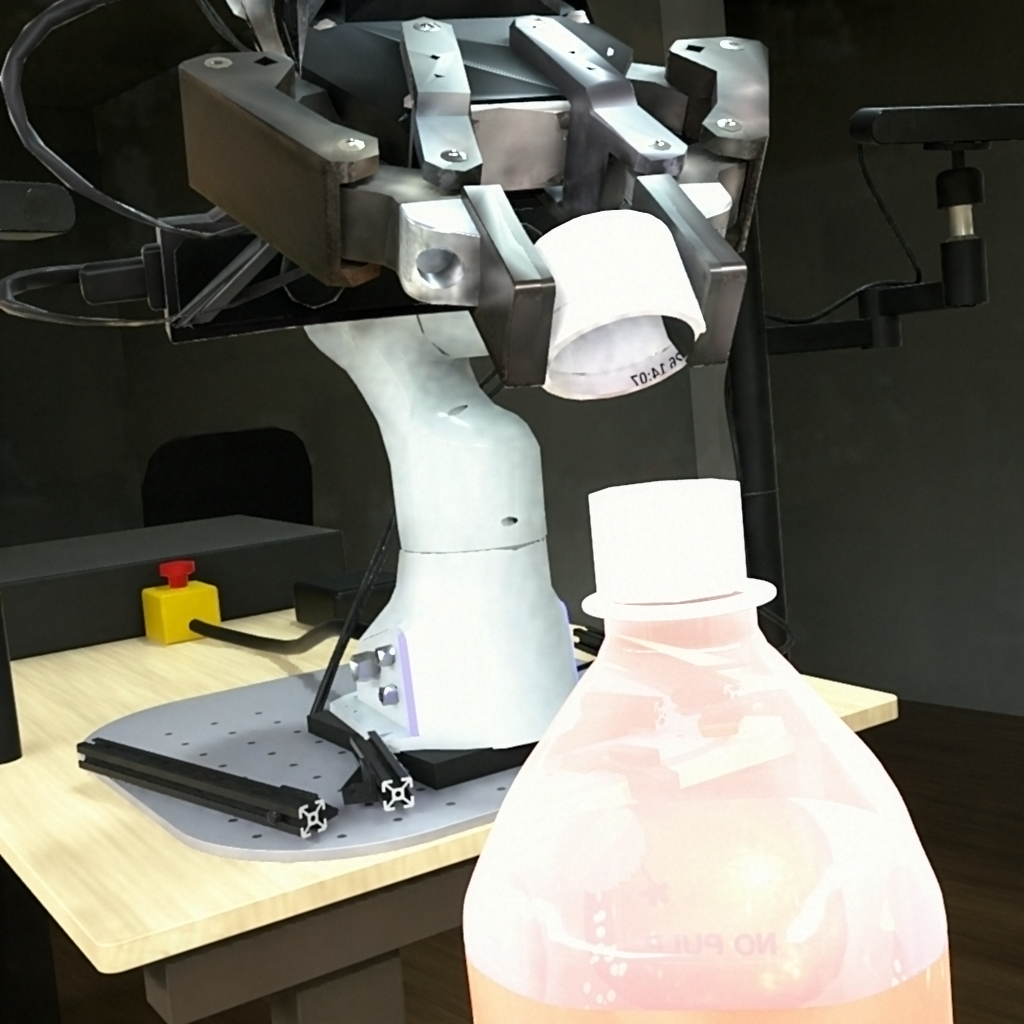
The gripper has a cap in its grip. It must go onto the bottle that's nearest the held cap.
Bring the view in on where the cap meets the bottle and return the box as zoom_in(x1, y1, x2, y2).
zoom_in(390, 200, 800, 610)
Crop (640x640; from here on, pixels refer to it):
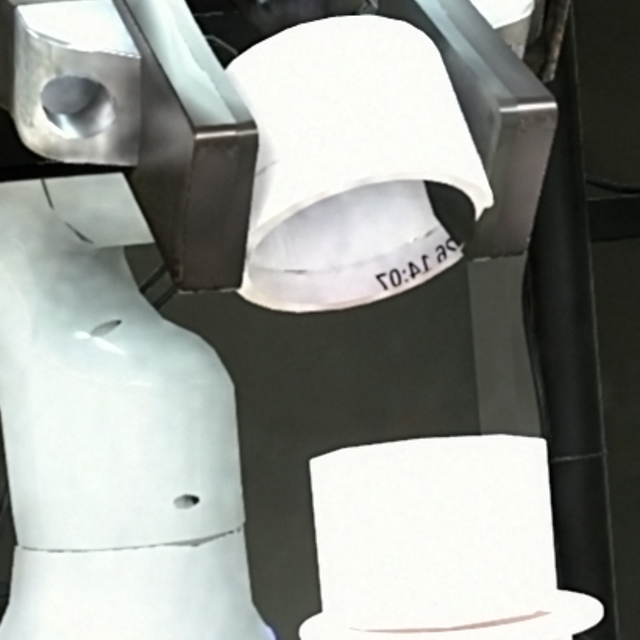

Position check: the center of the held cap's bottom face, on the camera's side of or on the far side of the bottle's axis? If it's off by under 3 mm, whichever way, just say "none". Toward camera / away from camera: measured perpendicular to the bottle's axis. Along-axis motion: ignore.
far side

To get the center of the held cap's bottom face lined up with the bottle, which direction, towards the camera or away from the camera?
towards

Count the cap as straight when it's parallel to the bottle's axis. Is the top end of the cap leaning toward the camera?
No

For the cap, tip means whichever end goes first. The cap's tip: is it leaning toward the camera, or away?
toward

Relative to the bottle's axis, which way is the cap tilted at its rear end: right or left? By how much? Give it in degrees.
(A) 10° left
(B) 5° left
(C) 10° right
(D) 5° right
A

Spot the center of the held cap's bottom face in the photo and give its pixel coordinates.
[362, 245]

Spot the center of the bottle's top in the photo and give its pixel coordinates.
[427, 450]

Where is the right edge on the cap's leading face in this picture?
[494, 211]

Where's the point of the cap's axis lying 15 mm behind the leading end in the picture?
[330, 137]

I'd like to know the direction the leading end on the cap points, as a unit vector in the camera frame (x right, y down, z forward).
[0.22, 0.90, -0.37]

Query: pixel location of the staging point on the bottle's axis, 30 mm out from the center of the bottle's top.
[405, 176]

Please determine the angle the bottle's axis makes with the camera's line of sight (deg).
84

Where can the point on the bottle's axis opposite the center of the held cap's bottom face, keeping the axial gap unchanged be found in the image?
[410, 240]

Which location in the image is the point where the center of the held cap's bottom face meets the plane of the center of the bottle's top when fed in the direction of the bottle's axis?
[378, 442]

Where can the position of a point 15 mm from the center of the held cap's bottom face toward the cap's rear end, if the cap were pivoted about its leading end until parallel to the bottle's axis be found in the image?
[350, 115]
